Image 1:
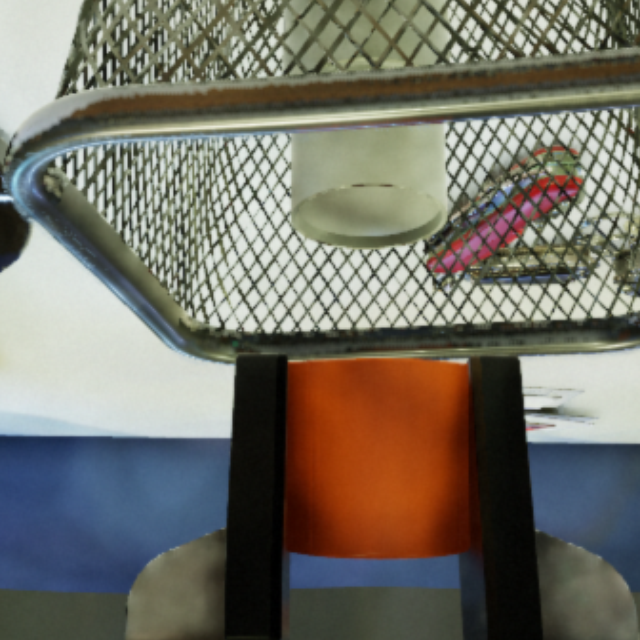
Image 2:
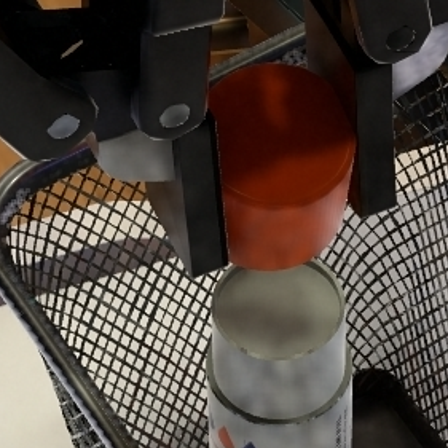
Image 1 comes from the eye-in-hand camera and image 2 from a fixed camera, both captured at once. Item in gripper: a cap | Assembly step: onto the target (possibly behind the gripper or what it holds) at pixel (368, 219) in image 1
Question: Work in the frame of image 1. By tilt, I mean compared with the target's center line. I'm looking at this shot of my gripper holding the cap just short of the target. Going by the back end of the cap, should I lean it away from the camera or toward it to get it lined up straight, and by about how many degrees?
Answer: Toward the camera, 12°

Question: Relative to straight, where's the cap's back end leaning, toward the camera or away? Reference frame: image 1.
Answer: It's leaning away from the camera.

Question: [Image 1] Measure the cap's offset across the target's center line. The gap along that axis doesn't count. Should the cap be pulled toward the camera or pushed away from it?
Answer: pushed

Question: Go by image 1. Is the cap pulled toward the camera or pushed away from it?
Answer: pulled

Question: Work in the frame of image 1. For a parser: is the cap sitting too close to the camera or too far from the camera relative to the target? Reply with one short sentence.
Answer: It is too close to the camera.
